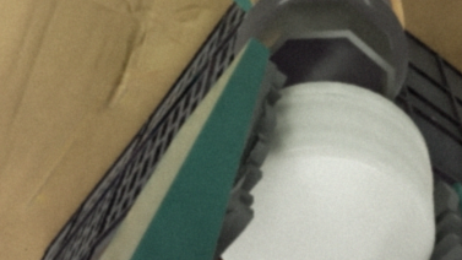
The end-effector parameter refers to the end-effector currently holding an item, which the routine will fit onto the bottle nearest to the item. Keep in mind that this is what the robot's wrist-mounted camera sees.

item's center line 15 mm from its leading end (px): (321, 222)
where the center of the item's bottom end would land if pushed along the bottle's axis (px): (328, 131)
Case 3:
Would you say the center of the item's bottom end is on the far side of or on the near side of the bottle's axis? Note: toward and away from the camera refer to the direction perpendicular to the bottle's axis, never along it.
far side
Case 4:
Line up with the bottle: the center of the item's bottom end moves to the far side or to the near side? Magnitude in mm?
near side, 7.2 mm
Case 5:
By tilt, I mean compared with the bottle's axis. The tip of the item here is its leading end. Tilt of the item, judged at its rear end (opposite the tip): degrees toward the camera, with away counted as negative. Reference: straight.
-3°
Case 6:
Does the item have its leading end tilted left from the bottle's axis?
no
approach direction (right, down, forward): [0.05, -0.44, 0.89]
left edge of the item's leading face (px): (231, 158)
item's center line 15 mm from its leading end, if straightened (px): (328, 219)
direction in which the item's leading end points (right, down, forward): [0.11, -0.49, 0.87]
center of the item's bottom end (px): (328, 165)
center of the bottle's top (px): (320, 99)
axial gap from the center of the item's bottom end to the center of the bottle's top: 11.8 mm
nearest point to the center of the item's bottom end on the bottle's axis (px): (319, 132)
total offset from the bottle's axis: 7.5 mm
